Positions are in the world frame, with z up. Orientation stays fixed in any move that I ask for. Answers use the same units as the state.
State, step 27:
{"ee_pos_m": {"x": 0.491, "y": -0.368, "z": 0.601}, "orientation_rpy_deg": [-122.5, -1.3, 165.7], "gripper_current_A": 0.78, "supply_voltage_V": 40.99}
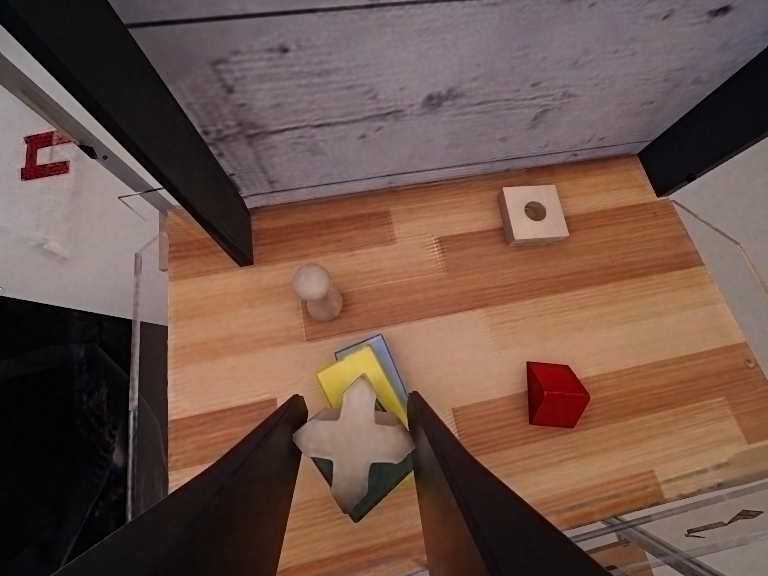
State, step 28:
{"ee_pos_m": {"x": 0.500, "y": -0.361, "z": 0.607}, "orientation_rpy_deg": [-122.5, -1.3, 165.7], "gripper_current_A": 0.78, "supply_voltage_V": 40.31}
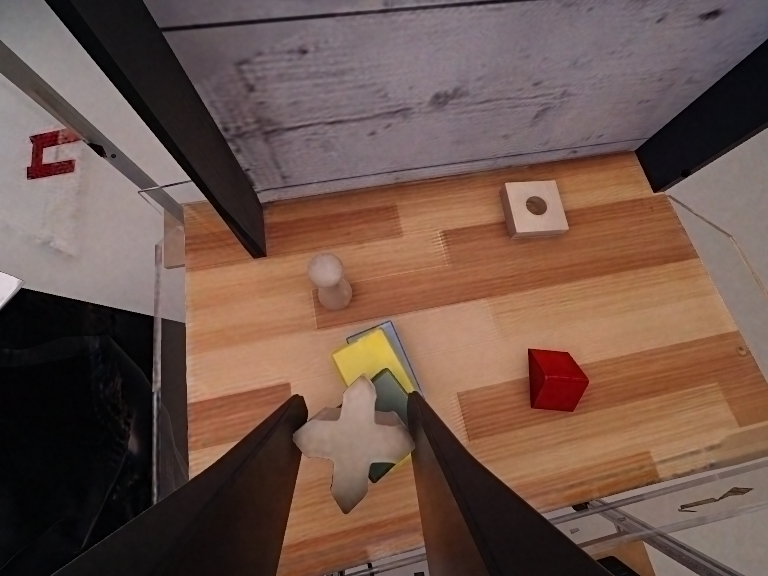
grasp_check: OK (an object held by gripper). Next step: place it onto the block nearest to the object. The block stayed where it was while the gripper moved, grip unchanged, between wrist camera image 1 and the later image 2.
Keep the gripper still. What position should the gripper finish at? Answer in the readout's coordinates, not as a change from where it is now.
{"x": 0.500, "y": -0.361, "z": 0.607}
